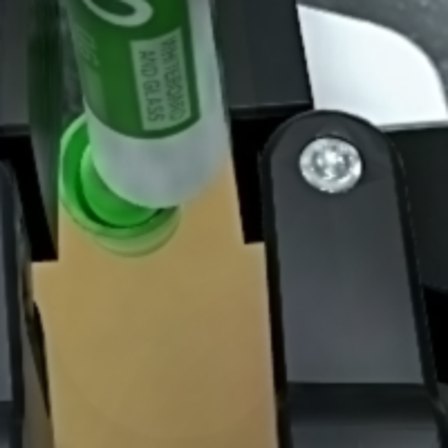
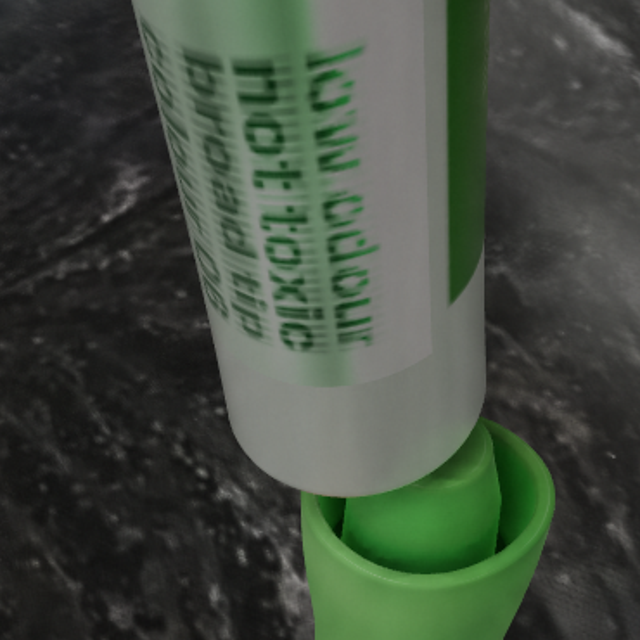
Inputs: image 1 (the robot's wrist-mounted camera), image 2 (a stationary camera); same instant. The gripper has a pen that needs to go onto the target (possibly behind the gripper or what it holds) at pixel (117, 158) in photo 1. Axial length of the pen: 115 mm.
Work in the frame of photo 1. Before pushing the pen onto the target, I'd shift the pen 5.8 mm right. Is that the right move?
No. That move goes the wrong way. Tilt the pen's rear end 13° down in the image, pivoting on its leading end. Move the pen 5.8 mm left. Then guide it straight on.
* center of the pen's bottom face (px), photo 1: (159, 144)
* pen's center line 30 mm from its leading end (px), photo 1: (142, 25)
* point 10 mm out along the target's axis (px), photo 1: (112, 139)
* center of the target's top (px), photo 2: (429, 442)
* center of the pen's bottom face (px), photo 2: (352, 394)
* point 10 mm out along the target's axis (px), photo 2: (441, 345)
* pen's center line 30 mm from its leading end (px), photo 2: (321, 114)
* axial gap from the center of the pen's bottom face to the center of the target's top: 3.5 mm
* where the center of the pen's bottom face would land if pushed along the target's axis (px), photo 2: (350, 425)
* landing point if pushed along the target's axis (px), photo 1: (160, 150)

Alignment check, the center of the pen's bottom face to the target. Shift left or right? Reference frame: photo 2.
right

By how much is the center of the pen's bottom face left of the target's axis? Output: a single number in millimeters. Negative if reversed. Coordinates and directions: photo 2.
5.7
